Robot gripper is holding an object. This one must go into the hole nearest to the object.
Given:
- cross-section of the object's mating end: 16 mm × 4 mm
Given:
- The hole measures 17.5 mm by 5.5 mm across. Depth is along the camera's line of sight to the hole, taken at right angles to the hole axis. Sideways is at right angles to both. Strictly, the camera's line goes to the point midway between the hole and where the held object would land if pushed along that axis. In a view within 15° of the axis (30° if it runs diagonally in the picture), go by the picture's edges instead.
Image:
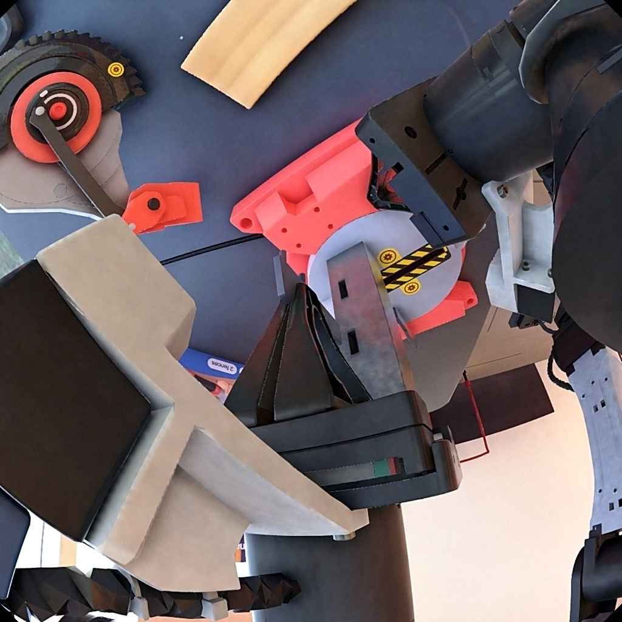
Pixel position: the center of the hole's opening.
[352, 342]

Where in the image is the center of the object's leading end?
[338, 335]

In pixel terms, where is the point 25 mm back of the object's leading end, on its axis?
[319, 314]

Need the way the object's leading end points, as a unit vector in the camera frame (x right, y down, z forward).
[0.49, 0.53, 0.69]

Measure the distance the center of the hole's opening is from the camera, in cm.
18.7 cm

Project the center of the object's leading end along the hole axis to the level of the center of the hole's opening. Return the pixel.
[347, 344]

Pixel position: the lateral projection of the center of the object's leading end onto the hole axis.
[344, 333]

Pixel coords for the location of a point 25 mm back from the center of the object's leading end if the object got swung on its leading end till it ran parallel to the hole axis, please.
[315, 314]

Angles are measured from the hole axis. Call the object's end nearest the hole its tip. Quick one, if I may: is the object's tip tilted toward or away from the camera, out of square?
Away

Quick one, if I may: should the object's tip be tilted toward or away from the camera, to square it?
Toward

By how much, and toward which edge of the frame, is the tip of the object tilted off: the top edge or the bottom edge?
3° toward the bottom edge

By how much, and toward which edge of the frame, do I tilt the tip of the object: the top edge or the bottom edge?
3° toward the top edge

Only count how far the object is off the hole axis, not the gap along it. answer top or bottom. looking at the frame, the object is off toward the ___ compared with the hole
bottom

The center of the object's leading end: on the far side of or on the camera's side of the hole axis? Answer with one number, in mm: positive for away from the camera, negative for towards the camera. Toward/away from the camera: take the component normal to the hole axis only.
2.2

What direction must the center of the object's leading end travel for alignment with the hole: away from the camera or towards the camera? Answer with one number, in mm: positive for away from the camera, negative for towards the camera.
-2.2

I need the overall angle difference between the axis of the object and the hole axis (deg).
5
